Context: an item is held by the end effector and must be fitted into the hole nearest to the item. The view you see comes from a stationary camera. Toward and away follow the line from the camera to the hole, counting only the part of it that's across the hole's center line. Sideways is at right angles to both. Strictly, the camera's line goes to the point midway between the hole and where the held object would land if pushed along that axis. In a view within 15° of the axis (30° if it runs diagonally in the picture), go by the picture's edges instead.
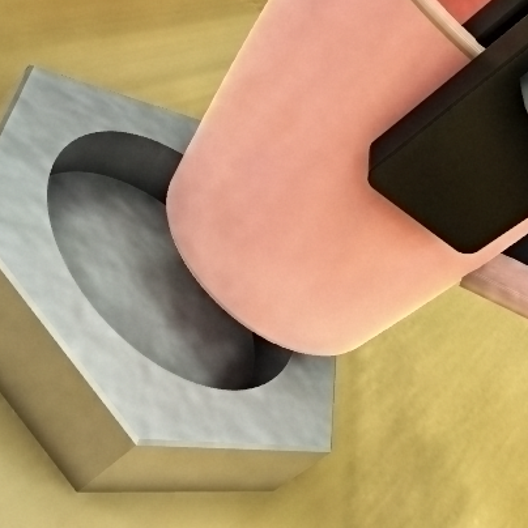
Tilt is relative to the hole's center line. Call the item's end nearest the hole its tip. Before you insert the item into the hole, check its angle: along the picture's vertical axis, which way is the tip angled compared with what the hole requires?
Down

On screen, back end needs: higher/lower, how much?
Lower, 6°

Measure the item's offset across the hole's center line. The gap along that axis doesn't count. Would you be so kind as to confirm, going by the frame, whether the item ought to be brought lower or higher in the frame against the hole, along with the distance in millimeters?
Higher, 11 mm

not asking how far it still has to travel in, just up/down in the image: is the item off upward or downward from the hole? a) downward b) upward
a

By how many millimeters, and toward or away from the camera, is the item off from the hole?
16 mm away from the camera.

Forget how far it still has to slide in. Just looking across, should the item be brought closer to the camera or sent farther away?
closer
